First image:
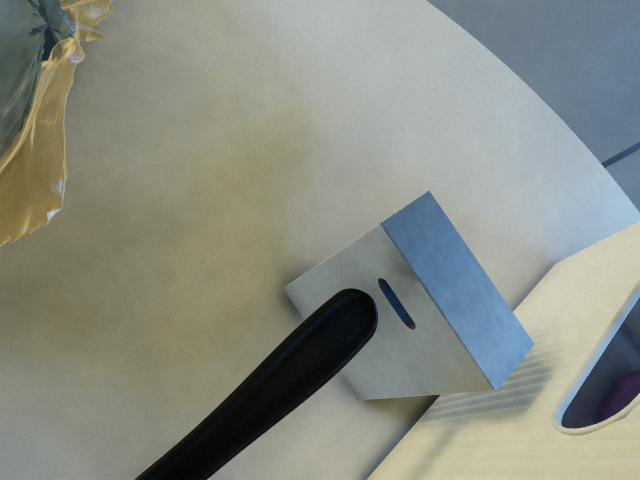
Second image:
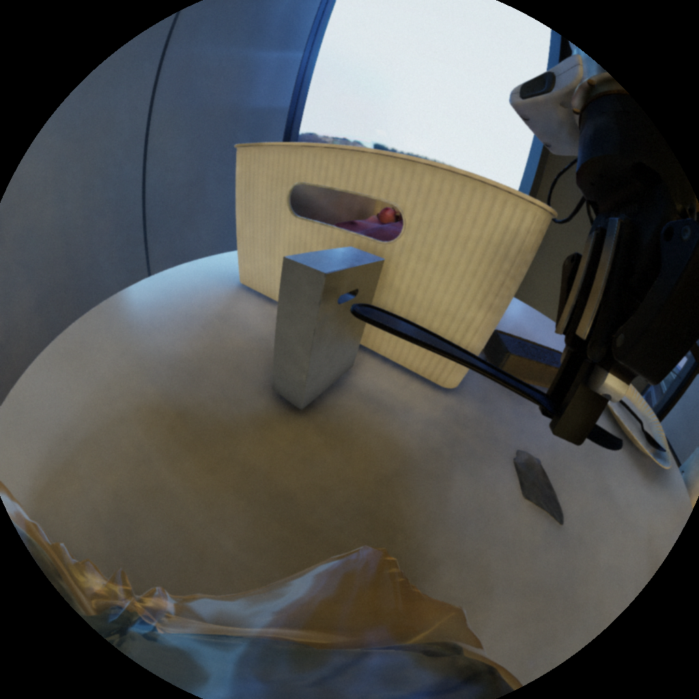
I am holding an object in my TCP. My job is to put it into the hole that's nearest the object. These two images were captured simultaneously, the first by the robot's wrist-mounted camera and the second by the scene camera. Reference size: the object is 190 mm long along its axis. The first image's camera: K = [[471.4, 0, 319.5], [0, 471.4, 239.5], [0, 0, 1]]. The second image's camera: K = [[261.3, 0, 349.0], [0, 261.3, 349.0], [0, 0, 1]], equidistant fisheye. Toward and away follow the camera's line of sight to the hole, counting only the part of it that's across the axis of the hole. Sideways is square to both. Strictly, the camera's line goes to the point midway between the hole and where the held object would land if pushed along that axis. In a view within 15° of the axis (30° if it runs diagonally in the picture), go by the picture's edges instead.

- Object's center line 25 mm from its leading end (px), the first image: (322, 343)
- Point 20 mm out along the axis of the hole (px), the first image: (358, 335)
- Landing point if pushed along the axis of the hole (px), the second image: (341, 301)
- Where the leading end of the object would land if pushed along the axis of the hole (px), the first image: (383, 288)
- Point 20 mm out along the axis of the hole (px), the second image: (379, 311)
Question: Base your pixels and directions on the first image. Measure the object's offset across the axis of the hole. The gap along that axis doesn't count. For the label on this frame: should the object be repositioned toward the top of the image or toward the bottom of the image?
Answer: Bottom
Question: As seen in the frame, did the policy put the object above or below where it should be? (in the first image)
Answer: Above
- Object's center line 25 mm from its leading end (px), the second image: (395, 325)
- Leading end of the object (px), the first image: (370, 299)
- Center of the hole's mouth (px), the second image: (348, 296)
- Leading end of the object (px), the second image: (352, 306)
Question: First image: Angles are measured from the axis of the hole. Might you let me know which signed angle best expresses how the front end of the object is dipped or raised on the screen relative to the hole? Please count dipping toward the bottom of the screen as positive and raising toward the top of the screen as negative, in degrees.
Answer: -3°
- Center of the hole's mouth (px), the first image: (396, 304)
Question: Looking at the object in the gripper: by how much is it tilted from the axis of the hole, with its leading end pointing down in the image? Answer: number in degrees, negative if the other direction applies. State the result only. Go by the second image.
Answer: +1
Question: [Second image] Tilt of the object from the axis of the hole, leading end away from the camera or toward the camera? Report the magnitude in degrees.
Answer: Toward, 3°
